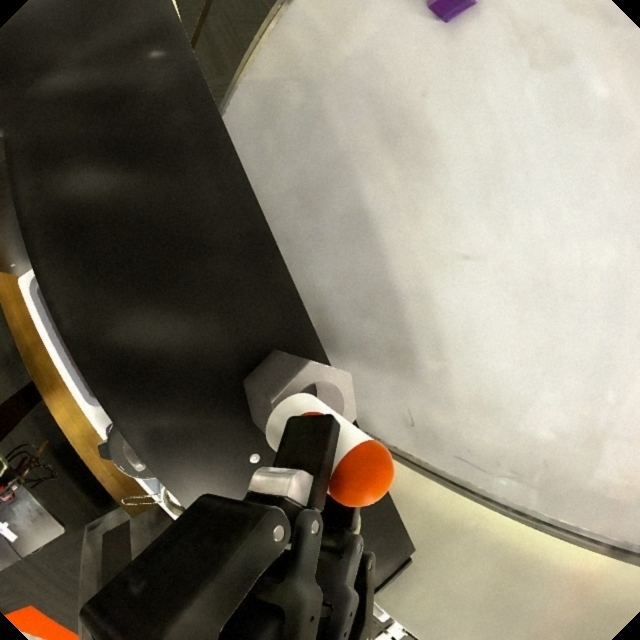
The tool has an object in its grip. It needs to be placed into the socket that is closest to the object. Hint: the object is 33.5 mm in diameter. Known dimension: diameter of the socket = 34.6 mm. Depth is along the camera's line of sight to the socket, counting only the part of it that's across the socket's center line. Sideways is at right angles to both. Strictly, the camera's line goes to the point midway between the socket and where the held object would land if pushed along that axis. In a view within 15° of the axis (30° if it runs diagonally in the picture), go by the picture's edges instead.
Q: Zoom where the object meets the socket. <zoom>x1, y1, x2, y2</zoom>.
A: <zoom>150, 300, 410, 560</zoom>
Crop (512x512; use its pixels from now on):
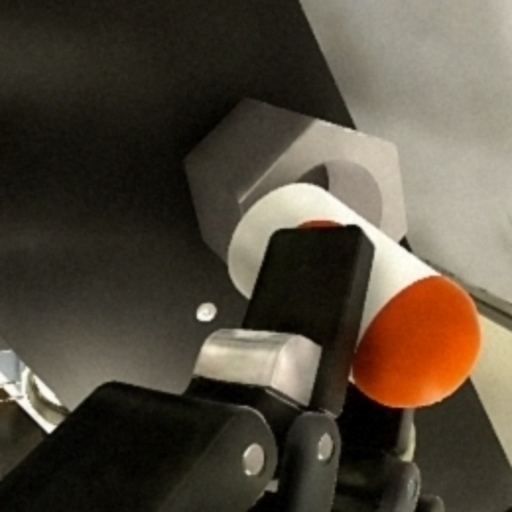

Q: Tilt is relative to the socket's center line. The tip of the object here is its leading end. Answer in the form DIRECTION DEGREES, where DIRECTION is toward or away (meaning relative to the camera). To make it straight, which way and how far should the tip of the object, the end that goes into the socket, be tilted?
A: away 10

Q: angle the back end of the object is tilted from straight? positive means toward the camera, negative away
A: -10°

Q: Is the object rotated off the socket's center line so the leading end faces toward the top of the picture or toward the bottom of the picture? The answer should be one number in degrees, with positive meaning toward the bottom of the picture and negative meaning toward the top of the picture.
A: -3

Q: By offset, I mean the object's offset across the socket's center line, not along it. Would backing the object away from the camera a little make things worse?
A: No

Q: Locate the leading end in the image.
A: (284, 242)

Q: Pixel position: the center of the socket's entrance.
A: (332, 219)

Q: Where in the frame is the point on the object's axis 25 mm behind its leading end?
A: (347, 291)

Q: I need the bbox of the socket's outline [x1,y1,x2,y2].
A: [276, 160, 382, 276]

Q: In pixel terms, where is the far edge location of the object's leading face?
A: (322, 264)

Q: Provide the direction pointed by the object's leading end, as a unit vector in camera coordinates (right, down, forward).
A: [-0.61, -0.20, 0.77]

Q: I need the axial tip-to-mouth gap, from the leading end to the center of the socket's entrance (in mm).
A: 7.8

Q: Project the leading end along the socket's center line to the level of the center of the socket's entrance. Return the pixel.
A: (271, 232)

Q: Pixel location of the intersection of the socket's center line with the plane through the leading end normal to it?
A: (347, 228)
